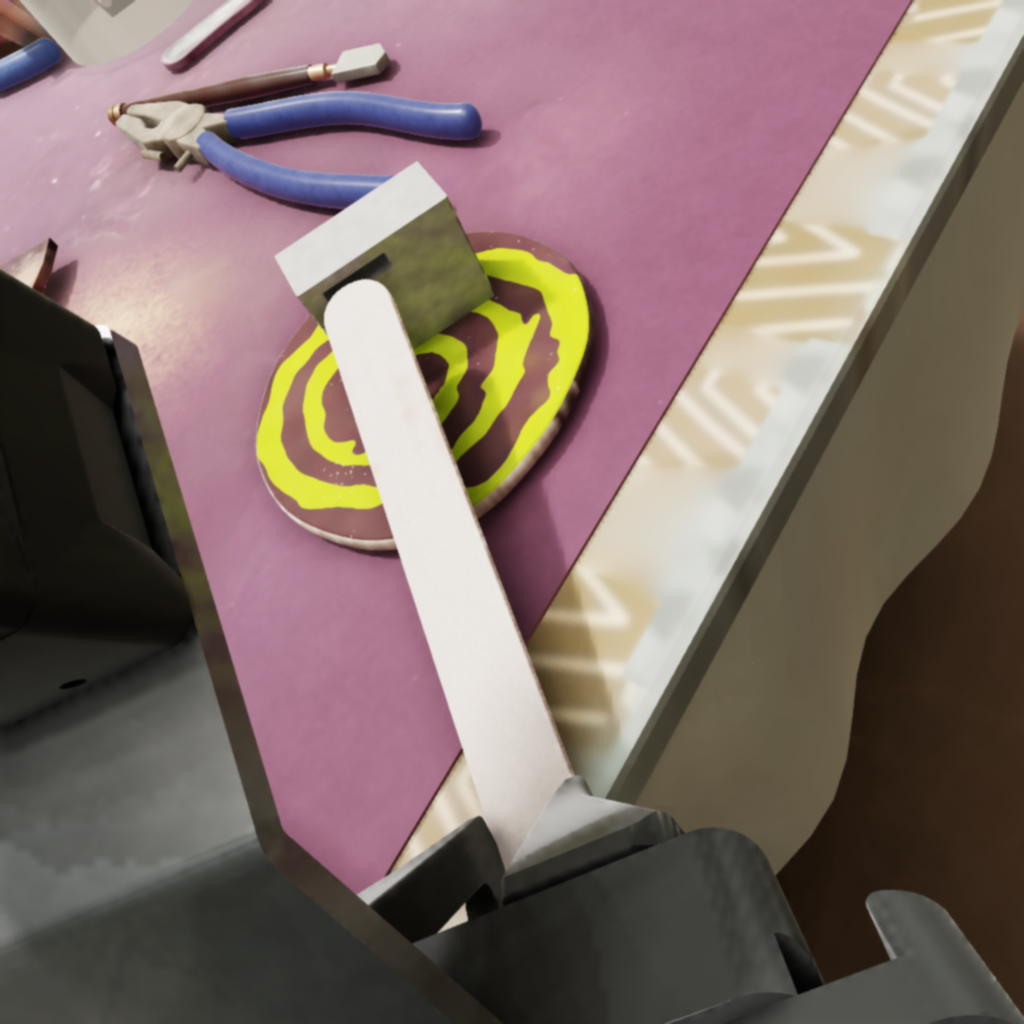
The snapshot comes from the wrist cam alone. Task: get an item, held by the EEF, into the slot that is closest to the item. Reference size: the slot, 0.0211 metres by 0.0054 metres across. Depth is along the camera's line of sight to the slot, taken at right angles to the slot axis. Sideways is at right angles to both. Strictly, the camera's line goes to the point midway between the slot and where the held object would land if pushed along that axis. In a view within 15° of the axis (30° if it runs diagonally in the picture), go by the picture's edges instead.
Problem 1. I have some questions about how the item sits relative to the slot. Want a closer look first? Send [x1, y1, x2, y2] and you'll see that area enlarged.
[180, 180, 450, 450]
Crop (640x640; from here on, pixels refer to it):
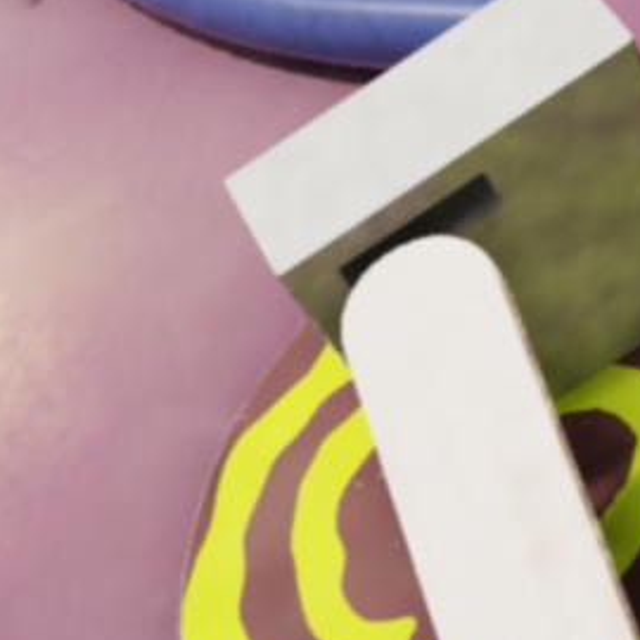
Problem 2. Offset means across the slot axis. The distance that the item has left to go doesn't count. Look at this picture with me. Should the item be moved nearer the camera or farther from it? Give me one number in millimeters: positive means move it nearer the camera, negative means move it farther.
-2.1 mm
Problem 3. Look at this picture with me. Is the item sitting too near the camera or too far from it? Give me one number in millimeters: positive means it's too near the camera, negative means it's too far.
+2.1 mm
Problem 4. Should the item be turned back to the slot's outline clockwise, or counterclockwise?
clockwise
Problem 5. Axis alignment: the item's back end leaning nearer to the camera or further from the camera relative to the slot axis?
further
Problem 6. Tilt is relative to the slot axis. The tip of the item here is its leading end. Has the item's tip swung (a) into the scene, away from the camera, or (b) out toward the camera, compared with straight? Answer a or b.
b
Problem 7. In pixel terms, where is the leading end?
(404, 256)
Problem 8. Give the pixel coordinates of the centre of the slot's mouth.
(421, 237)
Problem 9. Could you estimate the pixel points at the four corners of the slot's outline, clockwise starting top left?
(334, 271), (485, 170), (506, 203), (357, 303)
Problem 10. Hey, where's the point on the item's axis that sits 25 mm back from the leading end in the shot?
(463, 423)
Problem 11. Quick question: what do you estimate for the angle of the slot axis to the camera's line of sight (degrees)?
36
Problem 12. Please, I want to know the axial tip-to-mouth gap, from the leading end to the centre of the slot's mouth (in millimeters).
4.2
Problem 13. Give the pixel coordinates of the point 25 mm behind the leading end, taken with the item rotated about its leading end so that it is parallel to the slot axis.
(482, 378)
